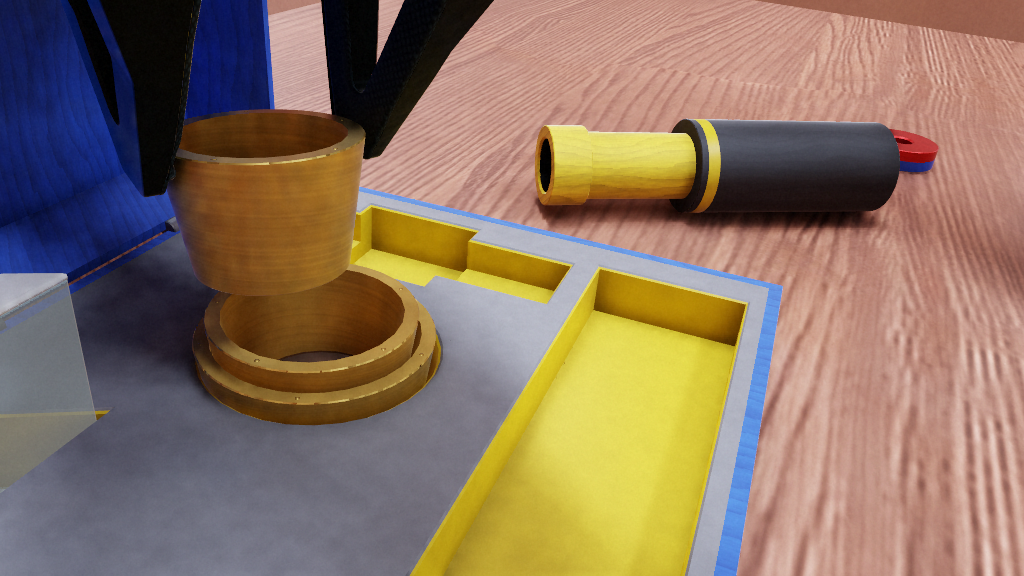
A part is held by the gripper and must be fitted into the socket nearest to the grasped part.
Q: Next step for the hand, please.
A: Swing the part's back end 5 degrees toward the camera, pivoting on its leading end. Move the part 0.0086 m right and 0.0037 m away from the camera. Then slide it straight in.
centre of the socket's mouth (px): (314, 310)
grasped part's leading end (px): (274, 264)
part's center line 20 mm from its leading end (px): (265, 179)
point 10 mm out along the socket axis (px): (312, 274)
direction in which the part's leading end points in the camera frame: [-0.04, 0.90, 0.43]
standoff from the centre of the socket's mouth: 0.0151 m
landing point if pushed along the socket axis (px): (277, 320)
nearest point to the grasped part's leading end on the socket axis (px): (312, 255)
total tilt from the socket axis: 5 degrees
